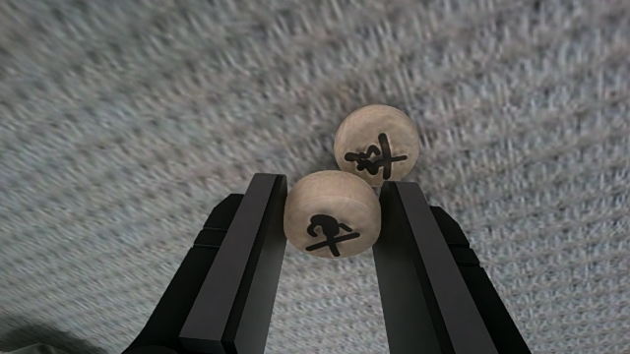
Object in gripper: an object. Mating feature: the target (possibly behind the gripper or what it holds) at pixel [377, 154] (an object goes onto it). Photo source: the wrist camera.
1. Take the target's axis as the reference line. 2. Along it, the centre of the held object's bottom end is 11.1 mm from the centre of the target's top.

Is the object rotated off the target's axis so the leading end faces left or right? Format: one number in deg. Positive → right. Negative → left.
2
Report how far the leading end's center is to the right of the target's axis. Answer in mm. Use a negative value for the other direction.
-14
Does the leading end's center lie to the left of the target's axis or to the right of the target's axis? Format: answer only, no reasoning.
left
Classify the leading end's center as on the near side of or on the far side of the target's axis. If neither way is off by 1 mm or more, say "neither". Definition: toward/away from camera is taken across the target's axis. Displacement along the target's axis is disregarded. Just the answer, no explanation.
far side
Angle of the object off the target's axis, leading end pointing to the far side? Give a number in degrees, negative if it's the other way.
-10
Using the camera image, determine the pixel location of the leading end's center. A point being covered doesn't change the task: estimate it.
x=331, y=201
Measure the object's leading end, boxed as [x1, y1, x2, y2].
[288, 167, 376, 228]
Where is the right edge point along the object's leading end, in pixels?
x=376, y=197
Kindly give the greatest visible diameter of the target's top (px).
85 px
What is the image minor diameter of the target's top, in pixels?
72 px
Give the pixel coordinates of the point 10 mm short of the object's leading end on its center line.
x=331, y=231
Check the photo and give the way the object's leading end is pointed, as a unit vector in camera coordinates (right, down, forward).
[0.06, -0.65, 0.75]
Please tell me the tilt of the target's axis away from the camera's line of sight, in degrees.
27 degrees
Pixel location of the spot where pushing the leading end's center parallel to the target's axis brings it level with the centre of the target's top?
x=332, y=180
